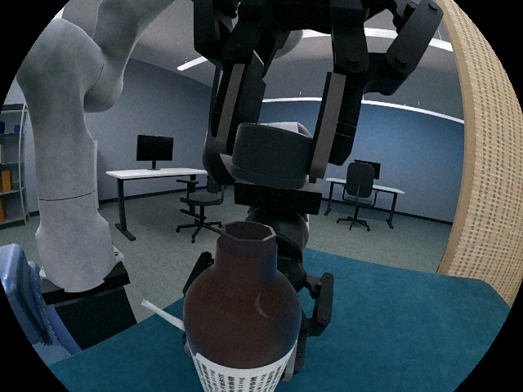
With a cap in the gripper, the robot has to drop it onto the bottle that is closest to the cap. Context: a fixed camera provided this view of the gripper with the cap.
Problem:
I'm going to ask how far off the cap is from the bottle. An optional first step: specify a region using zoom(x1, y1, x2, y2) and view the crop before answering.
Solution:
zoom(160, 130, 330, 300)
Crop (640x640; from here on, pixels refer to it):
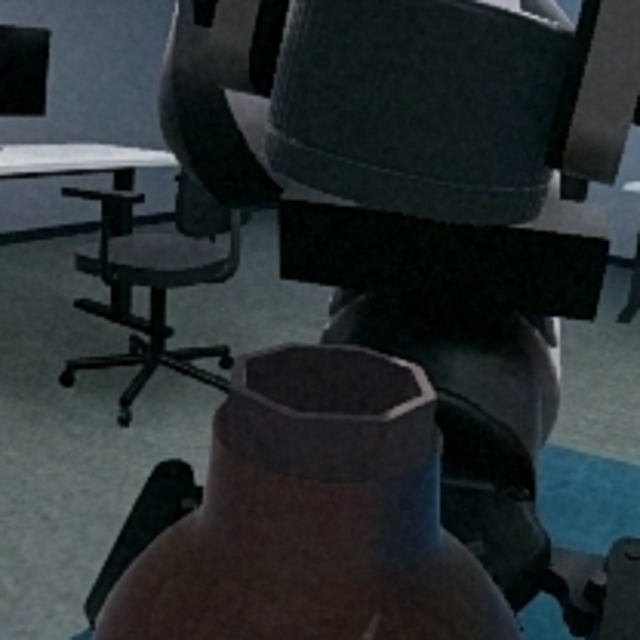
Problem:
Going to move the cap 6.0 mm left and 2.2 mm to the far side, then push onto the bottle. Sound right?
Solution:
Not yet. Tilt the cap's tail end 7 degrees left and 7 degrees to the far side, pivoting on its lower end. Then make that move, and slide it straight on.
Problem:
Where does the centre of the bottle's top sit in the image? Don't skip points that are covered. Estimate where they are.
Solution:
(330, 376)
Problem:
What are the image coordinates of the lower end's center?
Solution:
(402, 180)
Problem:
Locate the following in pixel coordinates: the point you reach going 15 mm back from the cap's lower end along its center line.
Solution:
(433, 38)
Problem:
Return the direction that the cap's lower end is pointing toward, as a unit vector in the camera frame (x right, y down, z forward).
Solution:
[-0.20, 0.93, 0.30]
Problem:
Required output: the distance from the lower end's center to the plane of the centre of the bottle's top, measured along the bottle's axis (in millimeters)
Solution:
23.2 mm
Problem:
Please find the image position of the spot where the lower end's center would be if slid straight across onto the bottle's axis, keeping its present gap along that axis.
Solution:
(346, 173)
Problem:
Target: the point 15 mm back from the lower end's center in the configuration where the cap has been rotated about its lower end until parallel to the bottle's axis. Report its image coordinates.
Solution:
(416, 36)
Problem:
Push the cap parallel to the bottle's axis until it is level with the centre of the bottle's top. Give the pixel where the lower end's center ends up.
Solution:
(382, 388)
